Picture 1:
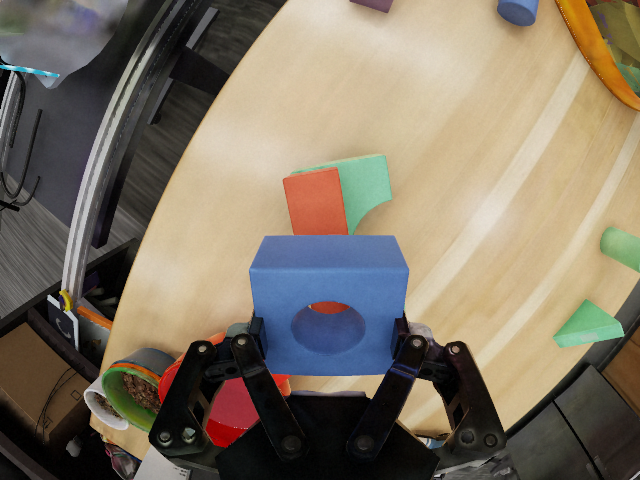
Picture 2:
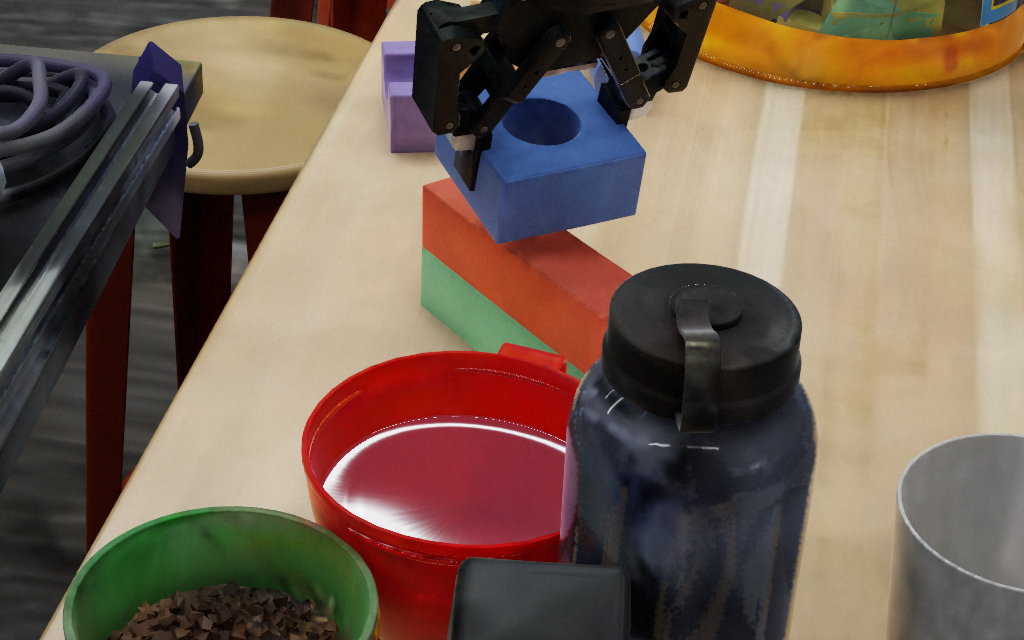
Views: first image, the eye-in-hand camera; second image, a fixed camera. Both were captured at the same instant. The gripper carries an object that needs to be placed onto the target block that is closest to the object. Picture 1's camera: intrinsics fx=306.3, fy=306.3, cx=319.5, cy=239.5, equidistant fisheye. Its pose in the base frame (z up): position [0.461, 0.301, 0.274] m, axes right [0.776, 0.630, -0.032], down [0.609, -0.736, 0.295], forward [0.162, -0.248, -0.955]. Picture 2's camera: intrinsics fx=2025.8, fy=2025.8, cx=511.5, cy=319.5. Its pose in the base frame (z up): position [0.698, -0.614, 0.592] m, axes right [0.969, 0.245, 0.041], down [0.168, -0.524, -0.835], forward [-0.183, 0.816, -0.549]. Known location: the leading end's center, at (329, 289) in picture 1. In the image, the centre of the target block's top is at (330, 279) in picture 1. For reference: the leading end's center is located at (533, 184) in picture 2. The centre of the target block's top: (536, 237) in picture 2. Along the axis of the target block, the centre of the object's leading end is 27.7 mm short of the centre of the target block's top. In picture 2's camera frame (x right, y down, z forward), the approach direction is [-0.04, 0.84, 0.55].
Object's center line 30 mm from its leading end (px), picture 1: (329, 321)
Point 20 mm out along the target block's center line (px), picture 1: (330, 291)
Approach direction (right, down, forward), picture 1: [0.03, -0.29, 0.95]
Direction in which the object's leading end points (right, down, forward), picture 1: [0.03, -0.43, 0.90]
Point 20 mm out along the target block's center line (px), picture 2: (538, 203)
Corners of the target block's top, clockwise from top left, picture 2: (420, 184), (480, 165), (662, 295), (600, 319)
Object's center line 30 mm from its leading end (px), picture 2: (540, 135)
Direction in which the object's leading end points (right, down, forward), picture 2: [-0.10, 0.75, 0.65]
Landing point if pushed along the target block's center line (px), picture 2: (531, 232)
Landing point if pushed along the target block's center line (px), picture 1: (329, 272)

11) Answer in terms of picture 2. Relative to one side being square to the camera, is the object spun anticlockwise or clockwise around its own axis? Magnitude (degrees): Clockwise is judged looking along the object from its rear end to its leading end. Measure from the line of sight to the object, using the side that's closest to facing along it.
Anticlockwise, 30°

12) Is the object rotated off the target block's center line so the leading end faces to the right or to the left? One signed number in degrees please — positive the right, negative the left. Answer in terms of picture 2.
-4

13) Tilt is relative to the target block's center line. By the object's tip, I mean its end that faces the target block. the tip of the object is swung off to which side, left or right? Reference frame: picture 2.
left

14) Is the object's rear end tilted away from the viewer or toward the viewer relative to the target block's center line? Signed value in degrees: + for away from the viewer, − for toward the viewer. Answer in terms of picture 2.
-8

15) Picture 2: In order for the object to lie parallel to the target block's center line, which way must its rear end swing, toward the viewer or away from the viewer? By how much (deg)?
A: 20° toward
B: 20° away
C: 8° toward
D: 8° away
D

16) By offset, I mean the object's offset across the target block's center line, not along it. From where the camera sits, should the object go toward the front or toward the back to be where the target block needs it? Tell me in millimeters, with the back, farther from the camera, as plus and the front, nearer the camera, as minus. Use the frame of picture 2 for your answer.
-4.5 mm

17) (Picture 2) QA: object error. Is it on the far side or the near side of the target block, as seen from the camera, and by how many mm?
Far side, 4.5 mm

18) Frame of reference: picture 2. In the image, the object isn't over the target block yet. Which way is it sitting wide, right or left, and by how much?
Left, 2.9 mm

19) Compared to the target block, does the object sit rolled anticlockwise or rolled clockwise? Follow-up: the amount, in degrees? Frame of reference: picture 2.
Clockwise, 11°

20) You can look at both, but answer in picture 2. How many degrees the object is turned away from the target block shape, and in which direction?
11° clockwise
